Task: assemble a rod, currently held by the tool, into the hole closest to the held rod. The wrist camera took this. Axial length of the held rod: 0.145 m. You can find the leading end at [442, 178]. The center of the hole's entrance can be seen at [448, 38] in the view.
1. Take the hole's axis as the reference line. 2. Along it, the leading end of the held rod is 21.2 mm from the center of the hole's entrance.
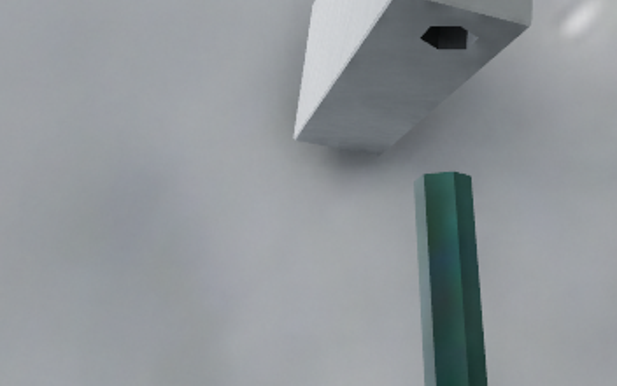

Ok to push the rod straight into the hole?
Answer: No. Tilt the rod's back end 7° to the left and 2° nearer to the camera, pivoting on its leading end. Then guide it straight in.

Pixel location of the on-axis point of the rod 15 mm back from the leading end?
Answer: [449, 290]

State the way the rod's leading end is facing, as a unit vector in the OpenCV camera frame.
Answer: [-0.06, -0.95, 0.31]

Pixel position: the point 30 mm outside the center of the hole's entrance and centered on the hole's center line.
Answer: [434, 241]

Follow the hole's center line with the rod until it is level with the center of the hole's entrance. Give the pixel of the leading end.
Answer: [451, 39]
